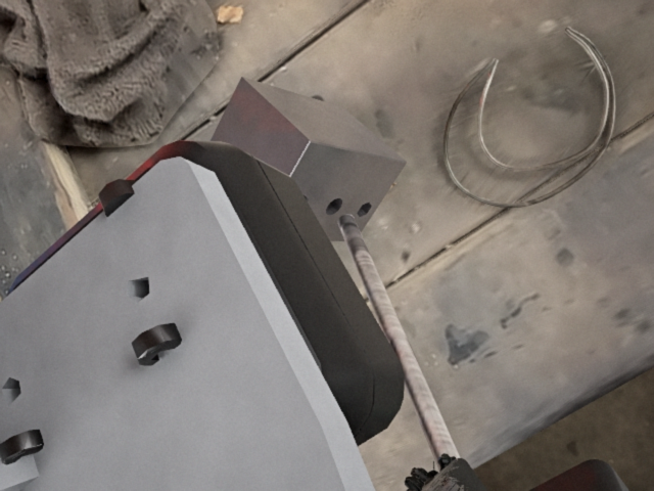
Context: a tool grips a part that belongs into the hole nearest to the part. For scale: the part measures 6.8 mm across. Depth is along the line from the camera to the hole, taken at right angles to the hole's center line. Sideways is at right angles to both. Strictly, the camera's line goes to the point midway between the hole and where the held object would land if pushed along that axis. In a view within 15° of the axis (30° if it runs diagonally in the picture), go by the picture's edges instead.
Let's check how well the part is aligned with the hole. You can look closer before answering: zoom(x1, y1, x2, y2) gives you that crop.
zoom(310, 180, 420, 290)
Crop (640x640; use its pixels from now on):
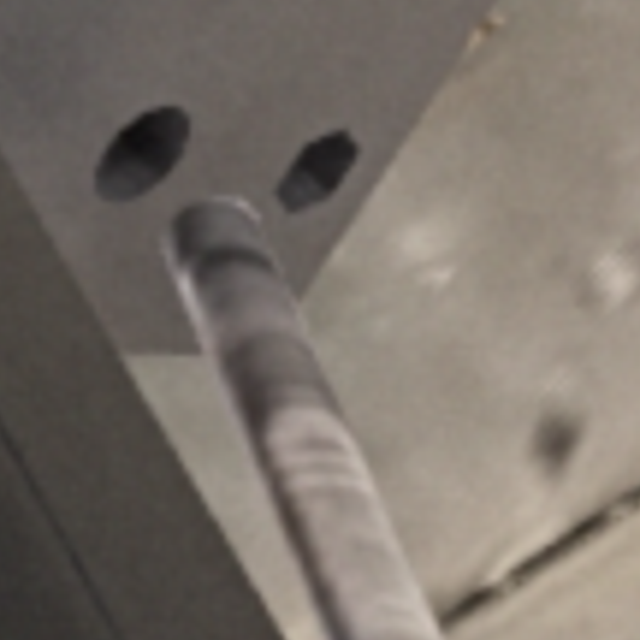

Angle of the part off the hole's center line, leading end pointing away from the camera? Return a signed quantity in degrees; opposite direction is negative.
18

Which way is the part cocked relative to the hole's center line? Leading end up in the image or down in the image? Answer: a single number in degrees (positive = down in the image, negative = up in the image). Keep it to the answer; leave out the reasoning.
-15

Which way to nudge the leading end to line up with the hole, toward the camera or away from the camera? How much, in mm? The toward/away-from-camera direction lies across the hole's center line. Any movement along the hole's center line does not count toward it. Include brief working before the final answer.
Leading end at (210, 235), hole at (142, 154)
Gap along the axis ≈ 6.6 mm
Pushed straight in, it lands at (151, 176)
Its miss has a component of 21.4 px away from the camera
Scale that way ≈ 7.67 px/mm
Offset = 21.4 / 7.67 = 2.8 mm
Final answer: 2.8 mm toward

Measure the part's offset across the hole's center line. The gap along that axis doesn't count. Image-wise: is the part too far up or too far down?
Too far down

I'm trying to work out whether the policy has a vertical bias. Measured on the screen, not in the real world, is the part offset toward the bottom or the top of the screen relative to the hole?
Bottom

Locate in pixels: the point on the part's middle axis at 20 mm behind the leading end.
(294, 433)

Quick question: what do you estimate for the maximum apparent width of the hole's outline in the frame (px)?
121

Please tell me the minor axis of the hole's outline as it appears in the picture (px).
63

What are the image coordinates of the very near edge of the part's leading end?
(186, 206)

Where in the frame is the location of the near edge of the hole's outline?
(119, 131)

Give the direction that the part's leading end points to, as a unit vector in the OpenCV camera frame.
[-0.25, -0.66, 0.70]

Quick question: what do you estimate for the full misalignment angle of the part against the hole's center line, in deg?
23
